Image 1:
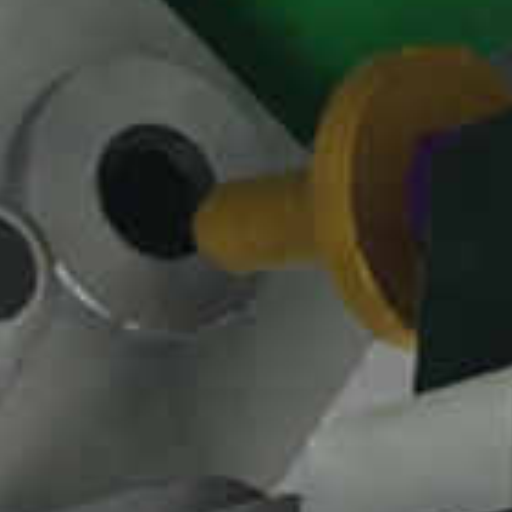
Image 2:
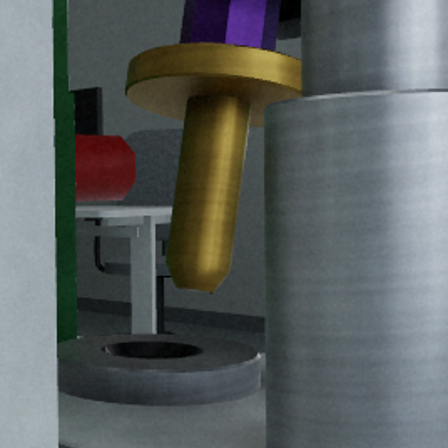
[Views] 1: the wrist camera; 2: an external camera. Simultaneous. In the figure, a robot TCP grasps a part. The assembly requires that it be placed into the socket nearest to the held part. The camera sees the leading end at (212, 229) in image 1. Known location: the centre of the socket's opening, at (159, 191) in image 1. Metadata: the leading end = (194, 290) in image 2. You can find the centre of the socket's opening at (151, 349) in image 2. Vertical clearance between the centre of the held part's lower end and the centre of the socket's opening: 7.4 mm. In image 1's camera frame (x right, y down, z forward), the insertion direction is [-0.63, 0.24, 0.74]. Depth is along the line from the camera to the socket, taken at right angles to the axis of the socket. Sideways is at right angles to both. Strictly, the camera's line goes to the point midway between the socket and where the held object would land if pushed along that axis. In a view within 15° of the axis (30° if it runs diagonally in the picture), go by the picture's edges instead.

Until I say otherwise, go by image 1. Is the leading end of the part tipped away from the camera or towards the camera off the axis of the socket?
Towards
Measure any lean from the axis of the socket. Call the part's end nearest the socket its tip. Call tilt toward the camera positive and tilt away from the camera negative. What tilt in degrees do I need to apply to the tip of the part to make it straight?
-5°
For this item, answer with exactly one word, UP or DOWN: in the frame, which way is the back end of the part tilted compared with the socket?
DOWN
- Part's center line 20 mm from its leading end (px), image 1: (381, 206)
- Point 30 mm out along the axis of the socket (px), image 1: (355, 92)
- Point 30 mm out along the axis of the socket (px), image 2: (149, 109)
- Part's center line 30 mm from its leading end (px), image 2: (224, 58)
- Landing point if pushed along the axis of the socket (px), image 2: (195, 349)
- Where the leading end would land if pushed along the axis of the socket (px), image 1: (168, 249)
